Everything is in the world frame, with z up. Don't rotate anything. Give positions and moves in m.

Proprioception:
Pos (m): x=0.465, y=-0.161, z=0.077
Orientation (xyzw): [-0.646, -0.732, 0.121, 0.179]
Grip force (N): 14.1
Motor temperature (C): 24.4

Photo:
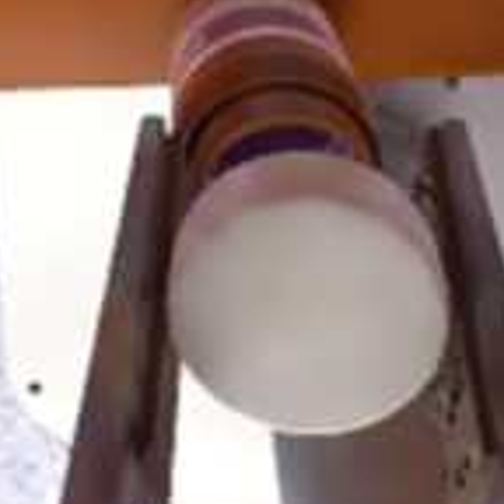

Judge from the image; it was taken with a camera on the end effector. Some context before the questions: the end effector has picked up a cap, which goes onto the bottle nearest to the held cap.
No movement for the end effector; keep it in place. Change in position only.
x=0.000, y=0.000, z=0.000
